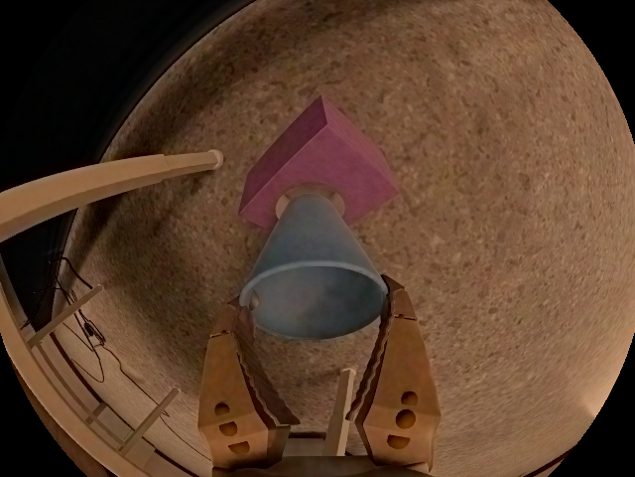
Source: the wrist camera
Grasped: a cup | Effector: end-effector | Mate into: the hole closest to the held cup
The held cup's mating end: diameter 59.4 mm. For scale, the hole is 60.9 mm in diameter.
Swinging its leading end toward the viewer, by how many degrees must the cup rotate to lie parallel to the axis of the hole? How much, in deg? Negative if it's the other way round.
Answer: 12
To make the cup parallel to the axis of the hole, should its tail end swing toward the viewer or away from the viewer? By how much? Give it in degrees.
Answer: 12° away
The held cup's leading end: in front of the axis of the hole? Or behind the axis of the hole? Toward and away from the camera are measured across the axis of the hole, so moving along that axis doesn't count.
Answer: in front
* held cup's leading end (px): (309, 213)
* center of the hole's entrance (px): (310, 211)
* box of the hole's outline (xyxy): [275, 185, 344, 232]
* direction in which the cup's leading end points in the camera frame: [-0.05, -0.67, 0.74]
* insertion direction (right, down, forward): [-0.05, -0.81, 0.58]
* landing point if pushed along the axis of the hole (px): (309, 207)
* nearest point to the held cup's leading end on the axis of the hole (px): (310, 217)
